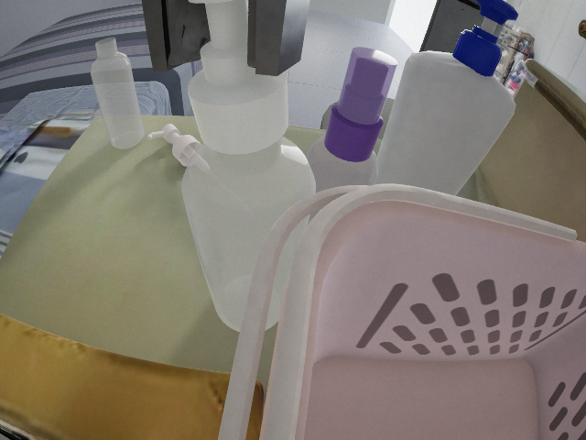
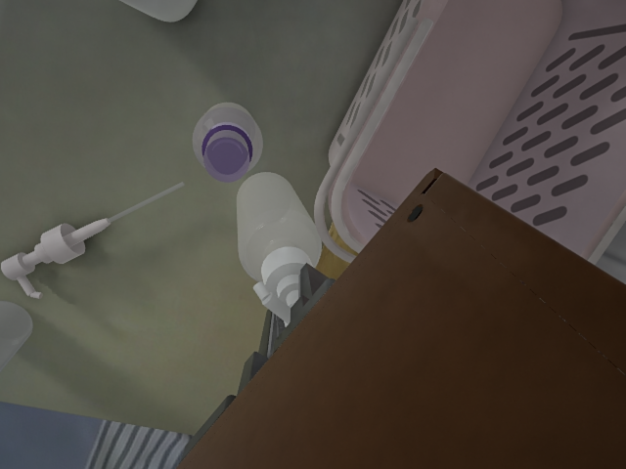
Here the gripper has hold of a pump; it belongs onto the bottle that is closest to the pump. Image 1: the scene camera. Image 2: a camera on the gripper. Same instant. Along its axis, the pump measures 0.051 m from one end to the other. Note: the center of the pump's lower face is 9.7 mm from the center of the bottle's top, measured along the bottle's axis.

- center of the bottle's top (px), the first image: (249, 149)
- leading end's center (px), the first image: (243, 124)
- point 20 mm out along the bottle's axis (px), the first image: (251, 91)
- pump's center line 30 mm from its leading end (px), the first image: (232, 22)
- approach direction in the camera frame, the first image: [-0.12, 0.61, 0.78]
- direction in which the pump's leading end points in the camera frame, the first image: [-0.01, 0.56, 0.83]
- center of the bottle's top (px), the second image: (283, 257)
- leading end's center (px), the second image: (286, 268)
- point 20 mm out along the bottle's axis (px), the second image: (288, 273)
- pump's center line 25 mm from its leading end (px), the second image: (294, 296)
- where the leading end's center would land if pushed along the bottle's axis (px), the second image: (284, 260)
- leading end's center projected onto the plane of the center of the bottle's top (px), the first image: (243, 151)
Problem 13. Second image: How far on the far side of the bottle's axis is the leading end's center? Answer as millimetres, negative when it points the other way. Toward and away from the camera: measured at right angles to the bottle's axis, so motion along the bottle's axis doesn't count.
1.8
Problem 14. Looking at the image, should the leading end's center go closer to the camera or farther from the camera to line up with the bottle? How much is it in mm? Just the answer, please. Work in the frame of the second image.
closer, 1.8 mm
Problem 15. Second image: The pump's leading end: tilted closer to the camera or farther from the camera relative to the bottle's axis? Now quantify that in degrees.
closer, 7°
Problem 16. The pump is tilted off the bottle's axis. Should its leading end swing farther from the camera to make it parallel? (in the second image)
yes
